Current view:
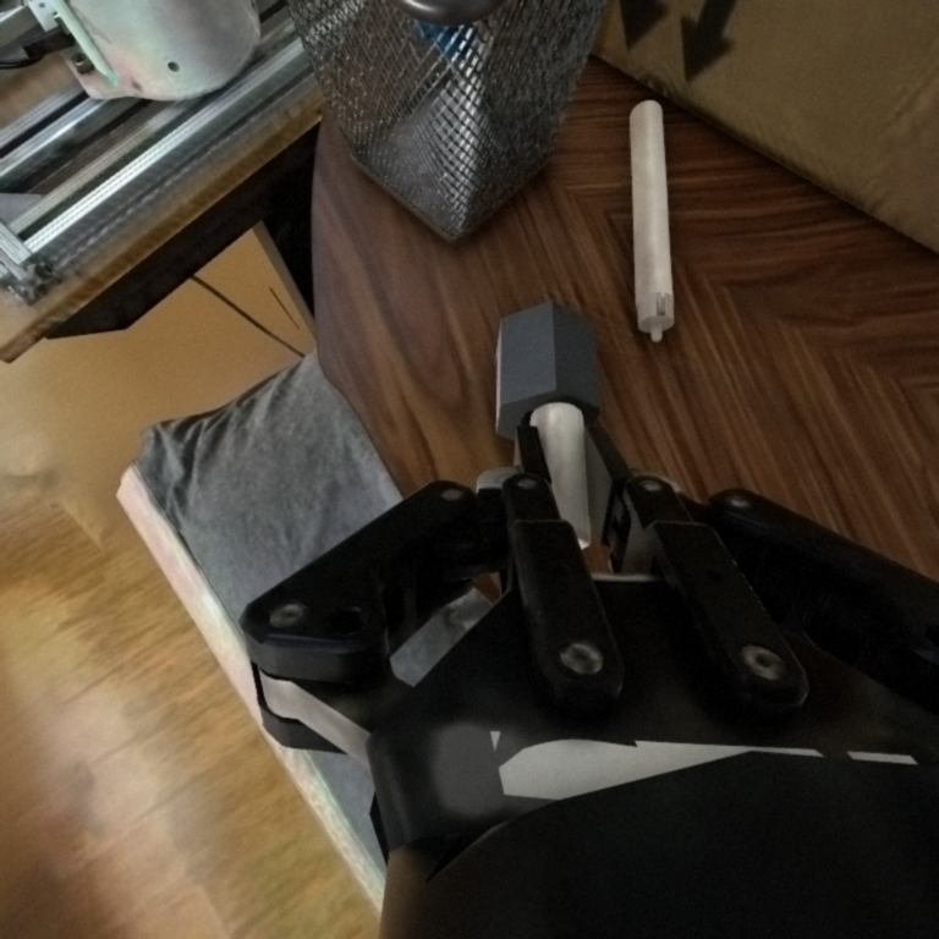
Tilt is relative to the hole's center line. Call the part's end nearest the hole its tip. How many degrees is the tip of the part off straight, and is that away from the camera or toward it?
4°, toward the camera

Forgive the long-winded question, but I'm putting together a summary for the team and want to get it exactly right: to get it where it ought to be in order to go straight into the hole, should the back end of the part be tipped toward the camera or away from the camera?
Toward

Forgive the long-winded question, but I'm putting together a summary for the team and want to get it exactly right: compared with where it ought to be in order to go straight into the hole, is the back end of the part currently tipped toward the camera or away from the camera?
Away

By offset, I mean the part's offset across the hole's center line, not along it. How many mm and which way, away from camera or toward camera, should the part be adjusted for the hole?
8.6 mm away from the camera.

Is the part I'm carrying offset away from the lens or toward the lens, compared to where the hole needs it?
It's offset toward the lens.

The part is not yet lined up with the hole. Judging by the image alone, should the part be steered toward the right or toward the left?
Toward the left

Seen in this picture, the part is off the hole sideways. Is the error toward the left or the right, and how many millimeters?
Toward the right, 3.2 mm

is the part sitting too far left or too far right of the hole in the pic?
too far right
